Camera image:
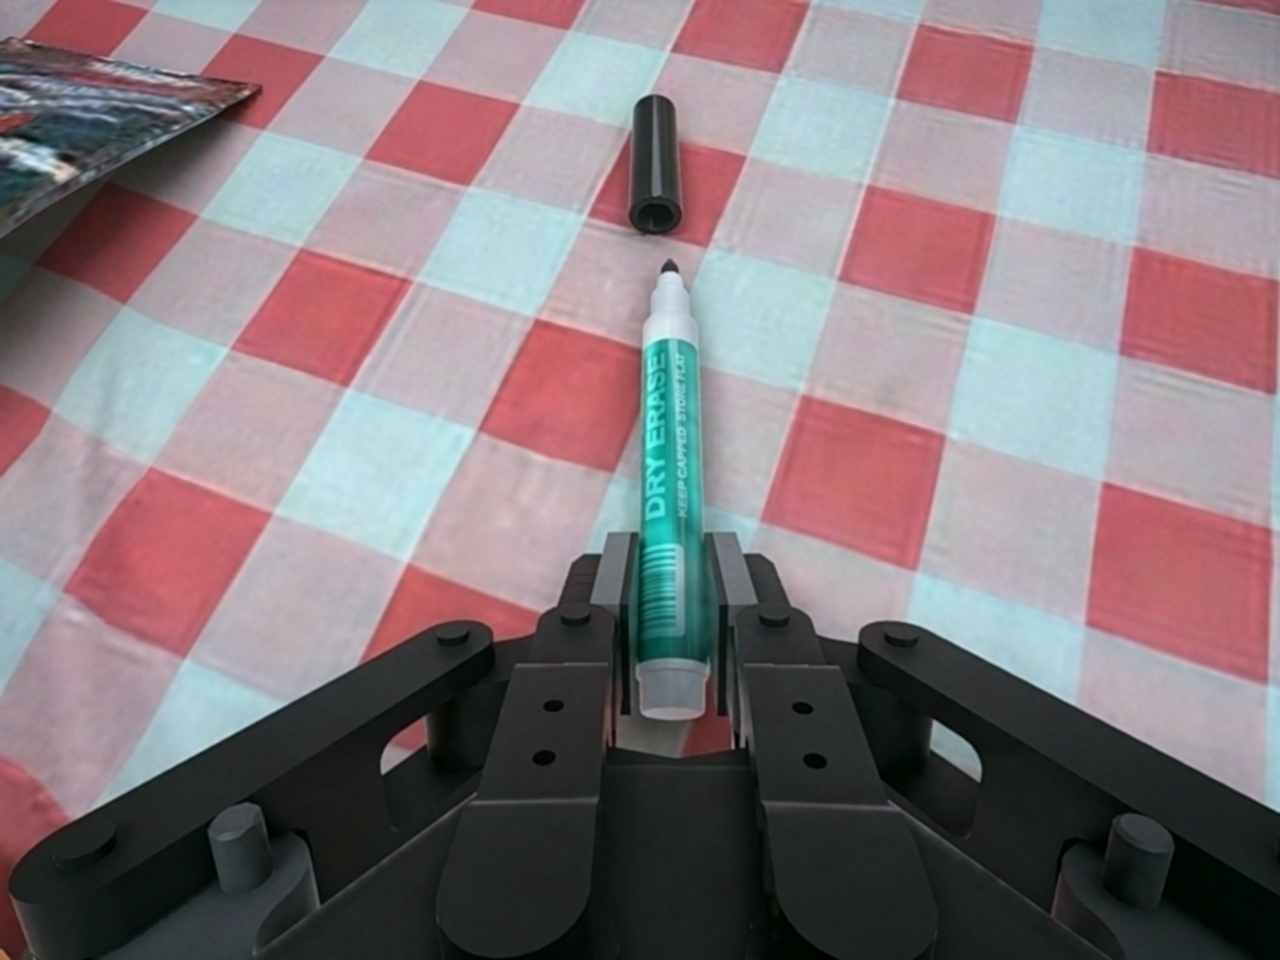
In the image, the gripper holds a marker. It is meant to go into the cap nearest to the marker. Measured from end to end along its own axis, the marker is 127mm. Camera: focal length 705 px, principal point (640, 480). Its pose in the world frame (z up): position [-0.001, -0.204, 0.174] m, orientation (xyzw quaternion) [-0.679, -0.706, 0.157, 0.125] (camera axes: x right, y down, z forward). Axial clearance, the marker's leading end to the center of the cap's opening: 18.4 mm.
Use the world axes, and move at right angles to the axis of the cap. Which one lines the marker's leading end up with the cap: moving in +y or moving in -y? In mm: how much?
-y, 4.1 mm
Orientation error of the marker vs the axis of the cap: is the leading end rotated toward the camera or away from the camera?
away
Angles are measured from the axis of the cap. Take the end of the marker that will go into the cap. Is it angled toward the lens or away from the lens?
Away from the lens
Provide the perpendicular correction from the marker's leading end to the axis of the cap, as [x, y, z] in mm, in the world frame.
[0.2, -4.1, -2.3]
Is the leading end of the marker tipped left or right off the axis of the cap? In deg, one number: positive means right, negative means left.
1
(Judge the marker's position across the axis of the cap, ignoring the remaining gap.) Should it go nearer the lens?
No
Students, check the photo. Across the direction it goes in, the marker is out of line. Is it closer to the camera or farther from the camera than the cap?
Closer
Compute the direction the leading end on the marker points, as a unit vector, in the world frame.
[-0.99, -0.03, -0.13]
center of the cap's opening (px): (655, 216)
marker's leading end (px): (669, 259)
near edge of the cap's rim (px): (655, 203)
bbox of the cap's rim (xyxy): [637, 203, 673, 229]
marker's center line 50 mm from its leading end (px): (670, 399)
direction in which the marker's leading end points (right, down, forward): [0.02, -0.86, 0.50]
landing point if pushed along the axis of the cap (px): (668, 210)
